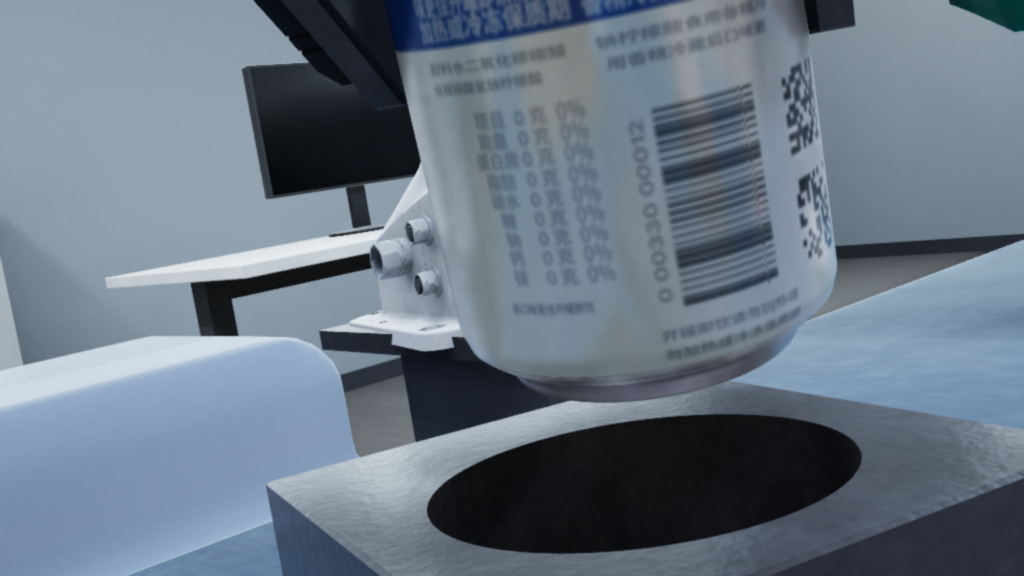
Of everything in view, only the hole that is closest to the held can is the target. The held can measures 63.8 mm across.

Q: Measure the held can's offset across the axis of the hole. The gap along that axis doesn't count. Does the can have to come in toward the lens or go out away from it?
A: in
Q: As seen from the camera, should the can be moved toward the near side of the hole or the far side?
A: near
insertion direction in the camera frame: [0.16, 0.98, 0.11]
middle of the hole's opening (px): (638, 472)
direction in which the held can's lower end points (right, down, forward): [0.20, 0.94, 0.29]
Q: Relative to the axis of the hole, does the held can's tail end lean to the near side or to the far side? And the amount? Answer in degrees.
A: 11° to the near side
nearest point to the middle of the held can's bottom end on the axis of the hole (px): (623, 372)
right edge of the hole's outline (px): (856, 443)
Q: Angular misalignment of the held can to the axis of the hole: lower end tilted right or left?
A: right
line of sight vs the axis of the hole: 74°
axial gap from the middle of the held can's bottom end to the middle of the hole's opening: 16 mm
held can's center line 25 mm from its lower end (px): (628, 205)
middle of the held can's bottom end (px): (653, 343)
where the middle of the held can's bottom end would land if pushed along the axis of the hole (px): (666, 433)
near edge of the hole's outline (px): (645, 548)
